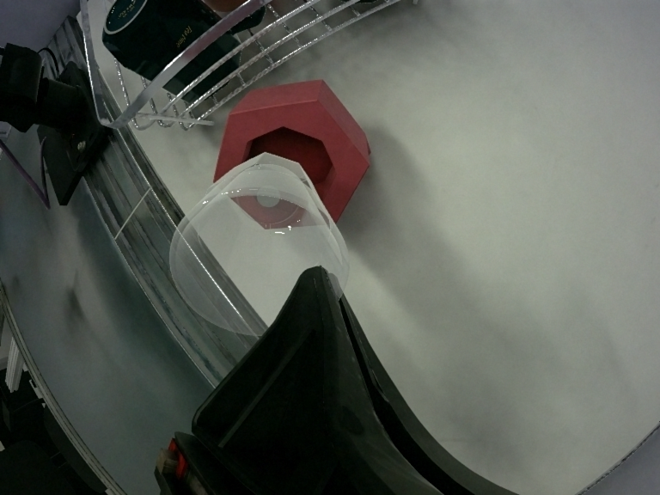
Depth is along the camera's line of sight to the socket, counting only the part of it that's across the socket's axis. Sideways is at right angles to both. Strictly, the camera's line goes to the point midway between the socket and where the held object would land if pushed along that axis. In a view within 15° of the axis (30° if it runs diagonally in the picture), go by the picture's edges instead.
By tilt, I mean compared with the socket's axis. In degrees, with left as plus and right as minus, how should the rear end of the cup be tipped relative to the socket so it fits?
+4.2°

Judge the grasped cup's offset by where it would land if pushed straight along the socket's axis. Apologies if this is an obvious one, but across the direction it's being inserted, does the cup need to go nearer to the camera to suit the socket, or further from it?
nearer

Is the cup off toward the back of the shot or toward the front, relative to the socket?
Toward the back

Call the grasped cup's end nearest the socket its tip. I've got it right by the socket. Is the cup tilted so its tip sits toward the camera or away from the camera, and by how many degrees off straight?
Tip away from the camera, 13.5°

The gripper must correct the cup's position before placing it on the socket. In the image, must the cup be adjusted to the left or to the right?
To the right

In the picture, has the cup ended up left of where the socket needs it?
Yes

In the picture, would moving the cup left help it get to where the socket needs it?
No
